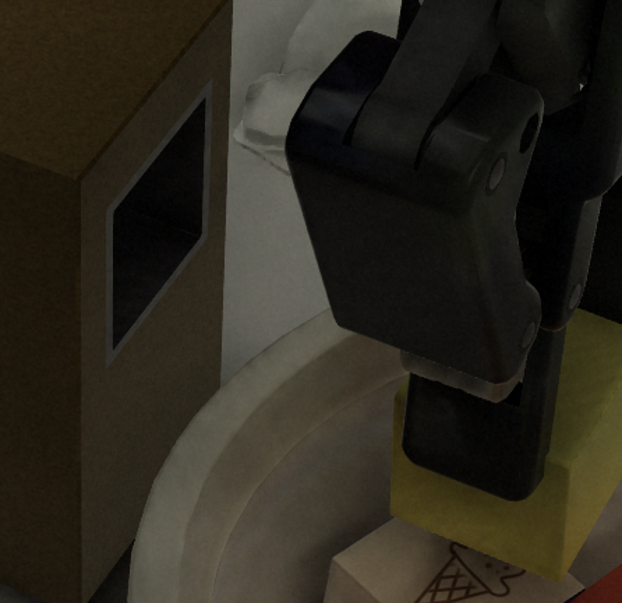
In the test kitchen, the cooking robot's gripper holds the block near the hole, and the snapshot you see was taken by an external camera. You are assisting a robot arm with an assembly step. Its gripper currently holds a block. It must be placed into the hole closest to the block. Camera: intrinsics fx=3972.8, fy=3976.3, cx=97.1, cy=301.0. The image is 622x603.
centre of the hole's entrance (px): (159, 223)
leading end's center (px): (431, 391)
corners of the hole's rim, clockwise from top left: (205, 95), (202, 235), (112, 351), (113, 211)
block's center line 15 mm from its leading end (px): (517, 425)
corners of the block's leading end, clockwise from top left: (475, 266), (468, 386), (388, 516), (392, 397)
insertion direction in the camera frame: [-0.88, -0.34, 0.34]
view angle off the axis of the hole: 70 degrees
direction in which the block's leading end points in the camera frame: [-0.88, -0.35, 0.34]
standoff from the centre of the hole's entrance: 57 mm
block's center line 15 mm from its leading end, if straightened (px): (517, 425)
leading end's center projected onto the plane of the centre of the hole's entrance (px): (118, 271)

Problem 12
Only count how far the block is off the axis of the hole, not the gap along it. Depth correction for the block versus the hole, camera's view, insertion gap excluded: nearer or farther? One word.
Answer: farther

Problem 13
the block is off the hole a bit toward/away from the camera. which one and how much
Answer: toward, 10 mm

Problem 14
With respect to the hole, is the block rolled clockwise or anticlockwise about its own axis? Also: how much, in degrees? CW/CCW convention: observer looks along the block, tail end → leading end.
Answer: anticlockwise, 5 degrees

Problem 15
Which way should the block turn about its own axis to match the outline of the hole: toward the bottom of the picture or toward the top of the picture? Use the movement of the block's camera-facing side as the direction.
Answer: up

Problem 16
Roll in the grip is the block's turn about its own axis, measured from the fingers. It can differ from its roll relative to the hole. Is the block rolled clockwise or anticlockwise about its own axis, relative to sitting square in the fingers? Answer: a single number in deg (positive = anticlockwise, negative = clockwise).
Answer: 10
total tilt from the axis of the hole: 0 degrees
